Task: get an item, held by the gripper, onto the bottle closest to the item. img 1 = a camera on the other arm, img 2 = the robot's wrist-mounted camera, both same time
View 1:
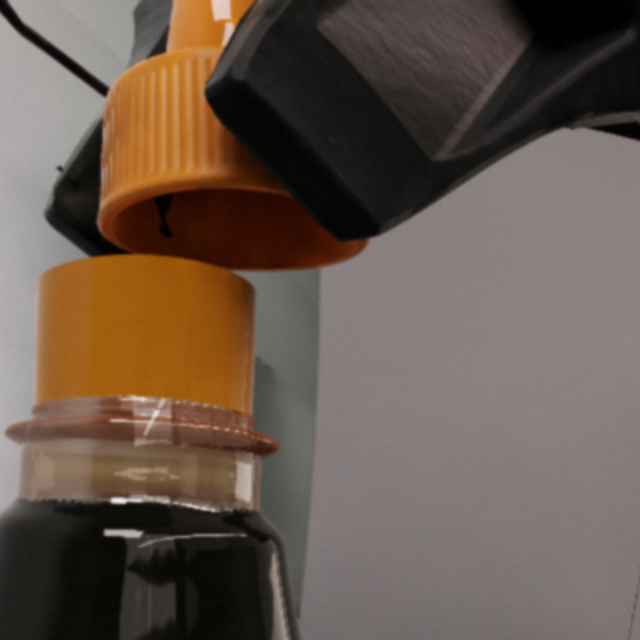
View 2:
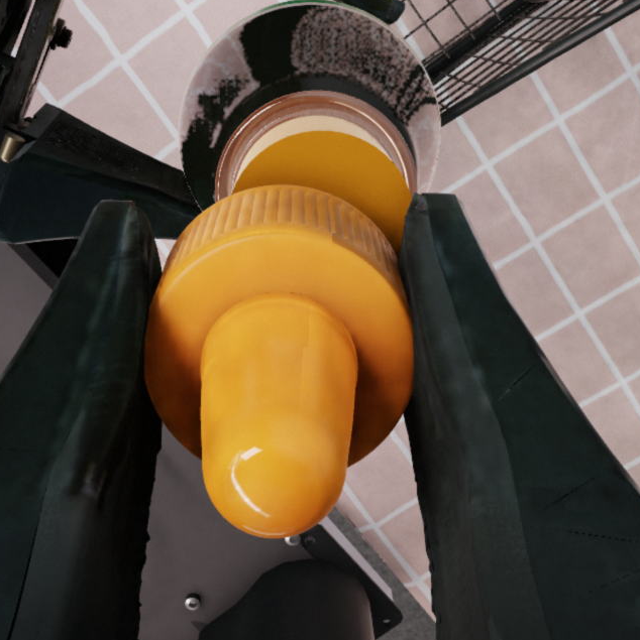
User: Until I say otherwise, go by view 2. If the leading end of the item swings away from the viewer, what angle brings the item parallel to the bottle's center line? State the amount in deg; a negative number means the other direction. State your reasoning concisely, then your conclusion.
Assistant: If it were straight, the item would be seen about 20° from end-on
It's seen about 19° from end-on
Its back end leans 20 - 19 = 1° toward the viewer, so its leading end points away from the viewer
Final answer: -1
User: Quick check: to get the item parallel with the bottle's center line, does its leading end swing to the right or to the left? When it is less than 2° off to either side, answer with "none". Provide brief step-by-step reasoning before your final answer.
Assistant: Leading end at (282, 305)
30 mm back along its center line: (275, 407)
If it were straight, that would be at (277, 414)
The difference has a component of 1.9 px to the left
At about 10.57 px/mm, that's 1.9 / 10.57 = 0.2 mm
Its back end leans asin(0.2 / 30) = 0° that way
Final answer: none
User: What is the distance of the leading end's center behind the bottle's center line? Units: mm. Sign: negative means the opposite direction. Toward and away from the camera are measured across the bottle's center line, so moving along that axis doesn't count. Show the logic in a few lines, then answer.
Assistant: View 2: leading end at (282, 305), bottle at (320, 224)
View 1: leading end at (234, 234), bottle at (146, 288)
Let g be the gap along the axis, d the offset away from view 2's camera, and s the offset to the right in view 2
s ≈ -5.4 mm
In view 2 it looks 9.7 mm out along the axis: 0.26 g + 0.96 d + 0.09 s = 9.7
In view 1 it looks 7.9 mm out along the axis: 0.96 g - 0.15 d - 0.26 s = 7.9
Solving: g = 8.1 mm, d = 8.4 mm
Final answer: 8.4
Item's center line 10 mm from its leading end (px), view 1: (232, 166)
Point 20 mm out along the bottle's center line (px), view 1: (149, 150)
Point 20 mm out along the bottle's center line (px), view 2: (326, 270)
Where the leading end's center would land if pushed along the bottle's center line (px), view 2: (282, 284)
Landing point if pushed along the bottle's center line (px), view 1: (233, 294)
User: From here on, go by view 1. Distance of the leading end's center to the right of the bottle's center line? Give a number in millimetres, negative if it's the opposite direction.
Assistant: 10.0
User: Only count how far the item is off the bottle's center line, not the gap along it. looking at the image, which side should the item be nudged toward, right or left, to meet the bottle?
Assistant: left
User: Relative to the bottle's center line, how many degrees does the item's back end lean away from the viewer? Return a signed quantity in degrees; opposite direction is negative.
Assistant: -1
